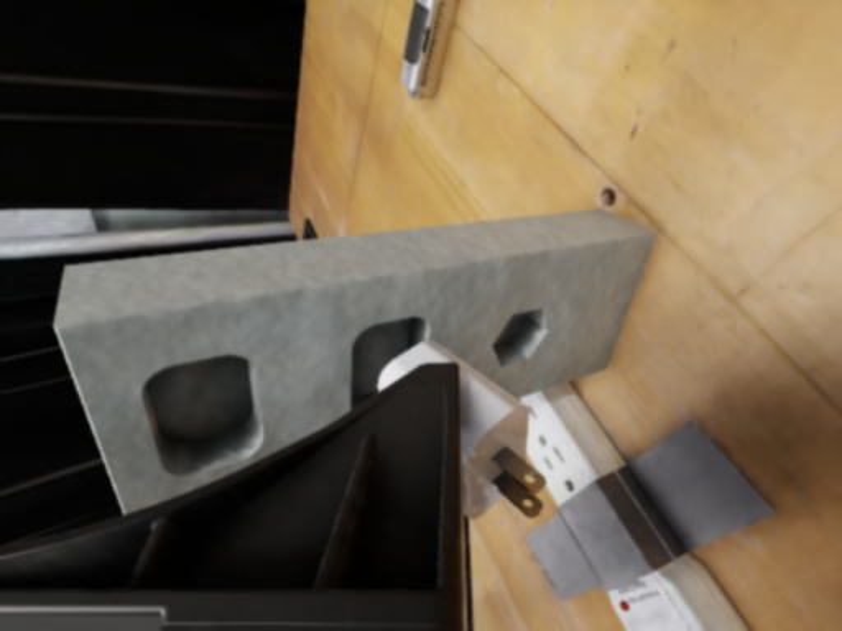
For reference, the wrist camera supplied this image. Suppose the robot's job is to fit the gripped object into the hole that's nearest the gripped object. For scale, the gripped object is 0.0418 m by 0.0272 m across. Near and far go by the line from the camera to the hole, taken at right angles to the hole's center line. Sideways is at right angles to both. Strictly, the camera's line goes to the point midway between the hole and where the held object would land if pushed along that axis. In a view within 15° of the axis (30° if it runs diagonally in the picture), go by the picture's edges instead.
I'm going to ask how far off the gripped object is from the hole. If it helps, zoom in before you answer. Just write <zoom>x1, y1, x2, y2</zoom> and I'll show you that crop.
<zoom>260, 250, 620, 610</zoom>
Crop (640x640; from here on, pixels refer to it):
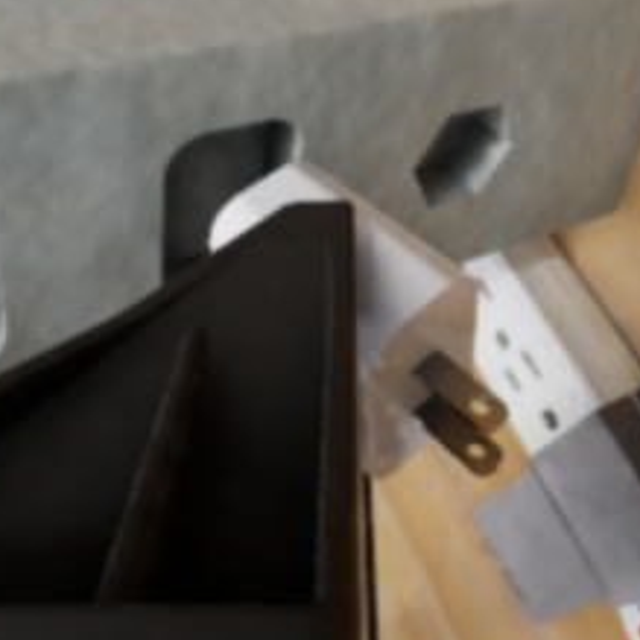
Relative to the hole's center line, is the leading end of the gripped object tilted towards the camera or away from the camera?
Towards
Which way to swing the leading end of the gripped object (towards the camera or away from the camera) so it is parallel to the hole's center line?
Away
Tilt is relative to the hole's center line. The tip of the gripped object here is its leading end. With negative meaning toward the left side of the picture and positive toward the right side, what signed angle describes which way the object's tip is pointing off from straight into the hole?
-10°
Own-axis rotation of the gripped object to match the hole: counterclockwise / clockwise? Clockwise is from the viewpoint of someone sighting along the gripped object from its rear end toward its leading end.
Clockwise
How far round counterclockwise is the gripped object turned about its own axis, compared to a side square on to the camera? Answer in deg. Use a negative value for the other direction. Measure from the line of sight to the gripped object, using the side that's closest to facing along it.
-26
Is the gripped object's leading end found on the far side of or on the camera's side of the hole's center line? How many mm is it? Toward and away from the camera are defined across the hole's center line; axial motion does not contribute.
0.7 mm to the camera's side
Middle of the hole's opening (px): [231, 217]
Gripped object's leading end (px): [272, 254]
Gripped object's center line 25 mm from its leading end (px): [357, 326]
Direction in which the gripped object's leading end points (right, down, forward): [-0.64, -0.43, 0.64]
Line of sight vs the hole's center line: 46°
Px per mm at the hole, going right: 4.6
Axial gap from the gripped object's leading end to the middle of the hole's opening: 16.1 mm
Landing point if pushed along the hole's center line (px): [238, 209]
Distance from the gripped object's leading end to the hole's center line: 2.2 mm
